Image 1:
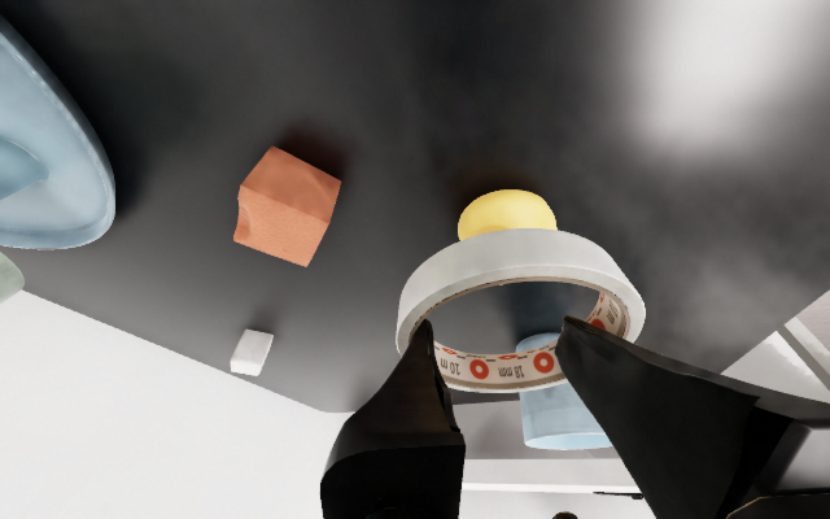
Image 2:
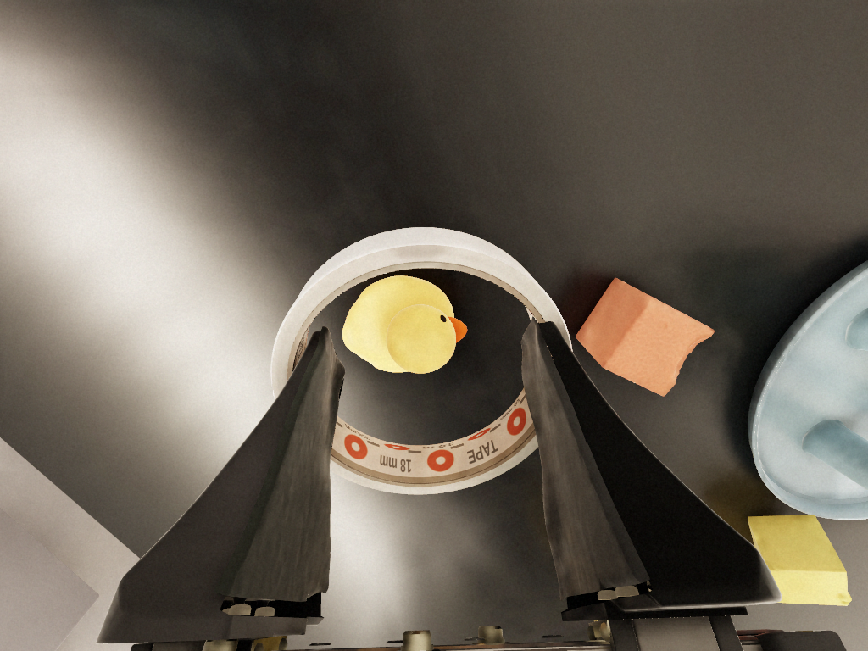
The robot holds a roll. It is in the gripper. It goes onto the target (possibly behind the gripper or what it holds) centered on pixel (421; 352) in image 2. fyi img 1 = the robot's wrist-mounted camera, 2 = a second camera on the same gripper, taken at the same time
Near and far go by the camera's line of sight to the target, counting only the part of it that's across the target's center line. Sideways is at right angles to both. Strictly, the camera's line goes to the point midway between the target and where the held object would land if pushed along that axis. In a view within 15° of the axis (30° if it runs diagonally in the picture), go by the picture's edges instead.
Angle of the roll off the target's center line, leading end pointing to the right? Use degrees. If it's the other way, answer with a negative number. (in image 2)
-1

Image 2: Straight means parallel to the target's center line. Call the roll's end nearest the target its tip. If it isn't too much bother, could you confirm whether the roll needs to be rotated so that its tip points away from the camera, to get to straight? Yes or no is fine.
Yes

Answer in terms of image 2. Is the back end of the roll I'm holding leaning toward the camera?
No.

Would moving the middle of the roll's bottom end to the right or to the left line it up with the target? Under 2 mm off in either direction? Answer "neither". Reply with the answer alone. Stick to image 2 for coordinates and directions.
neither

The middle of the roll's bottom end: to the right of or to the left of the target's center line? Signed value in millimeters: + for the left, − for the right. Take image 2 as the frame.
-0.6

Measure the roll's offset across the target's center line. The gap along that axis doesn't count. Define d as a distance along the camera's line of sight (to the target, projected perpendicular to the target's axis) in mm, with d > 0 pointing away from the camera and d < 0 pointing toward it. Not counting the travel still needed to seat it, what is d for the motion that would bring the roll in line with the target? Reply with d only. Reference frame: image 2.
4.3
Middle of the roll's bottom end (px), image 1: (501, 310)
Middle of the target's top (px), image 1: (499, 278)
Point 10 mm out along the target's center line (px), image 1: (504, 296)
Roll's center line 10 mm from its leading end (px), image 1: (506, 330)
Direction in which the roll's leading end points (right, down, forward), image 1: [0.03, -0.68, 0.74]
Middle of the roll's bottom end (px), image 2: (423, 359)
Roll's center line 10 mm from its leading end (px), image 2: (425, 376)
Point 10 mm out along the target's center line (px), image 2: (422, 365)
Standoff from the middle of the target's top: 14.2 mm
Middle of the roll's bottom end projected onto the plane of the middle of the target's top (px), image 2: (422, 342)
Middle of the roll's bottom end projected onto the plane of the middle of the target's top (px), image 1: (495, 283)

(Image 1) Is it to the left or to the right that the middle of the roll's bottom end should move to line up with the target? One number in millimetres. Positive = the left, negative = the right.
-2.2
